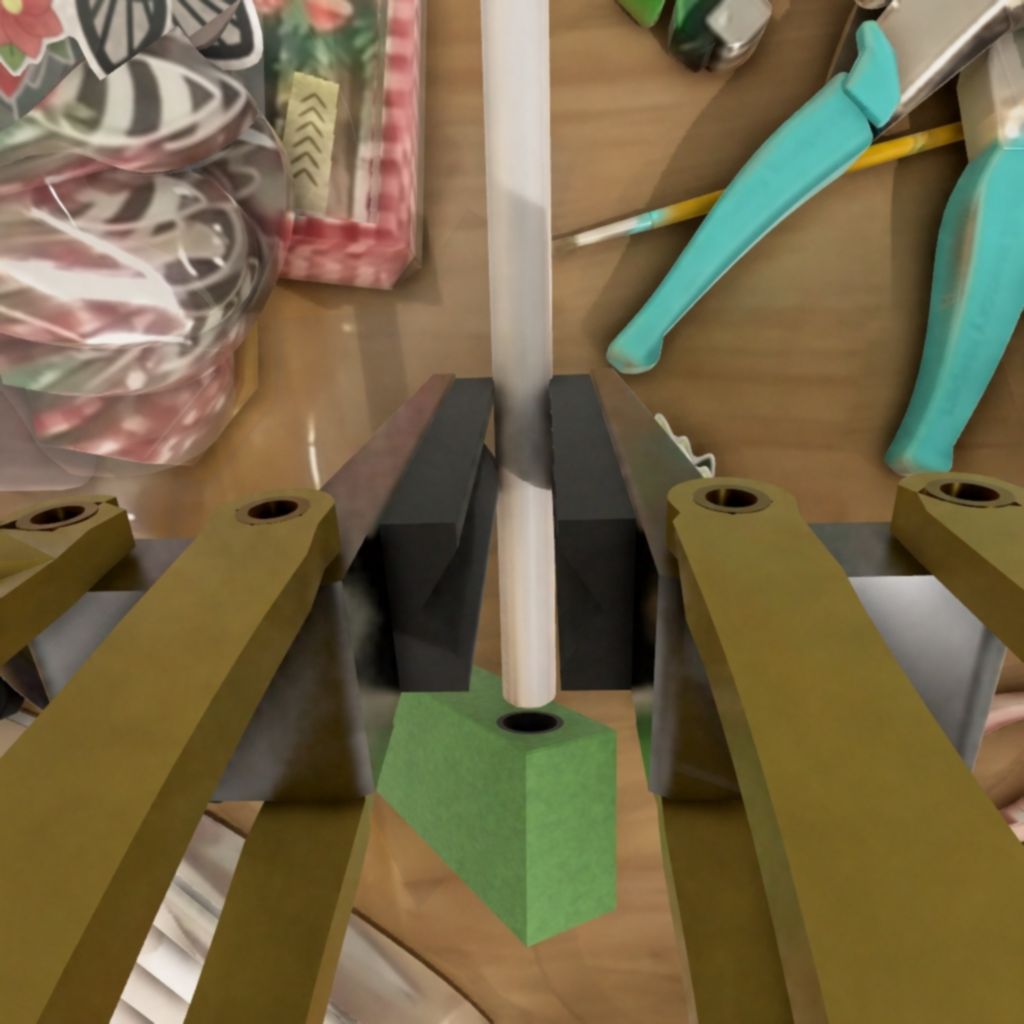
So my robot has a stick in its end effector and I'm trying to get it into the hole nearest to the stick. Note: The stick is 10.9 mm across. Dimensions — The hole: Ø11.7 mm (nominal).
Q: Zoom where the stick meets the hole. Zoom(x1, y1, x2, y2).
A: zoom(420, 460, 700, 740)
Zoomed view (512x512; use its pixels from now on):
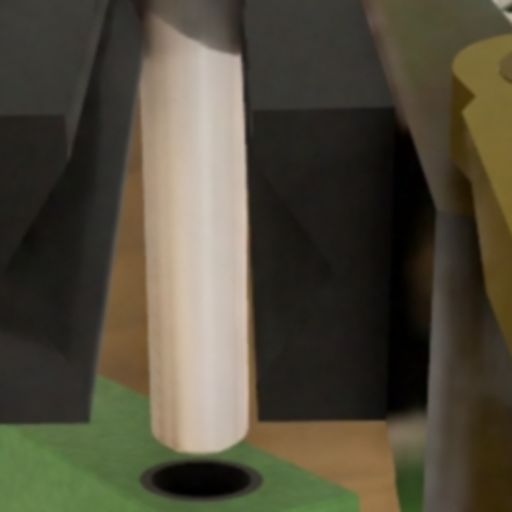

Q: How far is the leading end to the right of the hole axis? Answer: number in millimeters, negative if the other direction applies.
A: 0

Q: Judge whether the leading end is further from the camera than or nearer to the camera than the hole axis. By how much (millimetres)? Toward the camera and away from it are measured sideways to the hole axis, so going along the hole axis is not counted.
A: 4 mm nearer

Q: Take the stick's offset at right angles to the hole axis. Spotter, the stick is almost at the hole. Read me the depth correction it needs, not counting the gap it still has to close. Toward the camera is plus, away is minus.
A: -4 mm

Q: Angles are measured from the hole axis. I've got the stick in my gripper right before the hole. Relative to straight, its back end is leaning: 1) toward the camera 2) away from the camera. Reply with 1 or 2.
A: 1

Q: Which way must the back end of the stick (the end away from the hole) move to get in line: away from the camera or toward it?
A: Away from the camera

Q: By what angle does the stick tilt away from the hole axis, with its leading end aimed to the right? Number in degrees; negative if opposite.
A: 1

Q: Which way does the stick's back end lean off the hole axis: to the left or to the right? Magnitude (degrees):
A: 1 deg left
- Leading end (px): (200, 431)
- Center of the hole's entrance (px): (201, 478)
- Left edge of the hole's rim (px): (150, 478)
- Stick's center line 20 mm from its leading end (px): (196, 267)
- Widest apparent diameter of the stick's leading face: 96 px
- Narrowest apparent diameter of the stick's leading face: 50 px
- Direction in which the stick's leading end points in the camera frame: [0.03, 0.97, 0.26]
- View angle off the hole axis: 71 deg
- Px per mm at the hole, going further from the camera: 3.0

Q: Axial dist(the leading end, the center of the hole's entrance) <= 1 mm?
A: No
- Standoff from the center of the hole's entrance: 7 mm
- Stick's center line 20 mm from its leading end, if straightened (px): (199, 256)
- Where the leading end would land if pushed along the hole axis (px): (200, 490)
